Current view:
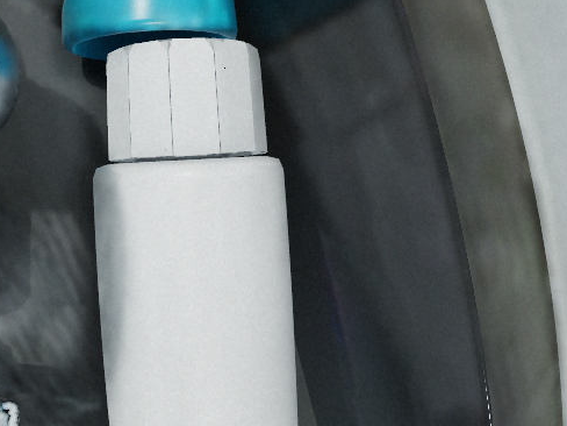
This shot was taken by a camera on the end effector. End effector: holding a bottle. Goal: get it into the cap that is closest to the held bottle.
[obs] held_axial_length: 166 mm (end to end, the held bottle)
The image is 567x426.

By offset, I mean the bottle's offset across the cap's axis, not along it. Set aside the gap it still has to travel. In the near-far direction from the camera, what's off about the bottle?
It's too near the camera.

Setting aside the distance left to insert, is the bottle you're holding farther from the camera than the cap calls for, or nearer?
Nearer

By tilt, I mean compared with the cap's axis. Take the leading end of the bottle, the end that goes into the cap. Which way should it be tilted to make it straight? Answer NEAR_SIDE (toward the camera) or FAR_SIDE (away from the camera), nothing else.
NEAR_SIDE

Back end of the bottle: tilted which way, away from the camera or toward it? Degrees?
Toward the camera, 3°

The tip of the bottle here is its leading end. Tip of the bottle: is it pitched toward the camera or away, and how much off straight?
Away, 3°

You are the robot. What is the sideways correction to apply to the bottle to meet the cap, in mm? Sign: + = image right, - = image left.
-7 mm

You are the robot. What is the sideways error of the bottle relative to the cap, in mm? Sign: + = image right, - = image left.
+7 mm

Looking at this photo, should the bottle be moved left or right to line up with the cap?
It should be moved left.
